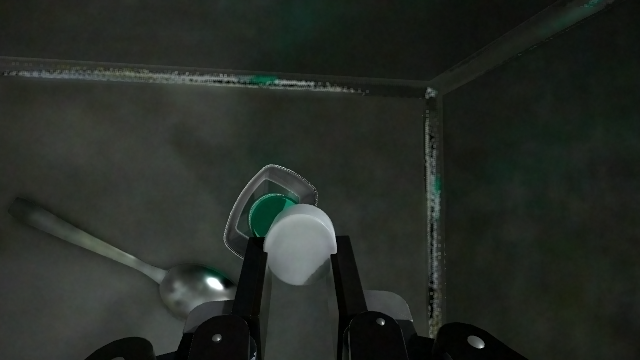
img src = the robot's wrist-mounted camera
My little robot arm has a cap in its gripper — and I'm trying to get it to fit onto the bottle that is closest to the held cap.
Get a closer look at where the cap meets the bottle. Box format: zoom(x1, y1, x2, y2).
zoom(190, 140, 380, 330)
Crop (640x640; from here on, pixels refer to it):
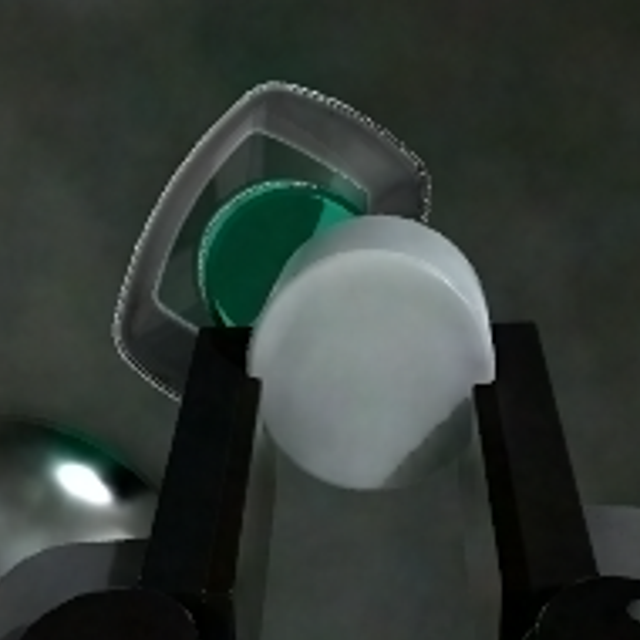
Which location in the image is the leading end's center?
(378, 322)
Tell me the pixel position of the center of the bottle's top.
(297, 277)
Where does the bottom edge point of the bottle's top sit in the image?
(297, 371)
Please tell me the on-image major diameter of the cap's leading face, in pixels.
219 px
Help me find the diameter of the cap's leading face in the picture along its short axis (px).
212 px
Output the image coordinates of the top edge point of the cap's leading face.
(377, 214)
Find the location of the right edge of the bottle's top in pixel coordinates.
(389, 276)
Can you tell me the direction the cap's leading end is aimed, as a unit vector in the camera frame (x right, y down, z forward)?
[-0.01, -0.11, 0.99]
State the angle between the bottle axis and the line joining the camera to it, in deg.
7°
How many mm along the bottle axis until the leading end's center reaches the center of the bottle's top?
Hard to tell when looking along the axis: about 0 to 8 mm. A side view would help.
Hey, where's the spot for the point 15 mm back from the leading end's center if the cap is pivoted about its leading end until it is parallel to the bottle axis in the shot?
(403, 342)
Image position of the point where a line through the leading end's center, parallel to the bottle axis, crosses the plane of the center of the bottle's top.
(371, 316)
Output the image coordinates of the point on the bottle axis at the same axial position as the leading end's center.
(302, 282)
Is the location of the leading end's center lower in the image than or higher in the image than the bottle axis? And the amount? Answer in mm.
lower, 4.5 mm
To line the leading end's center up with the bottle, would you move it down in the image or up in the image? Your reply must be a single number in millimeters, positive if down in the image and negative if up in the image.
-4.5
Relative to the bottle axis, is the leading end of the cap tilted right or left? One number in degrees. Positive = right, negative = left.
11
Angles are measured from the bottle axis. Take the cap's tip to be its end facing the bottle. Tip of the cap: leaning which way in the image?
Right
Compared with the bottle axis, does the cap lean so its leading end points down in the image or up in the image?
up
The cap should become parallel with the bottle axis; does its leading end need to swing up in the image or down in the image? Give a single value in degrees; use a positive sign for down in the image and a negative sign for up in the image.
8
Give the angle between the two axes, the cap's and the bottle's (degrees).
14°
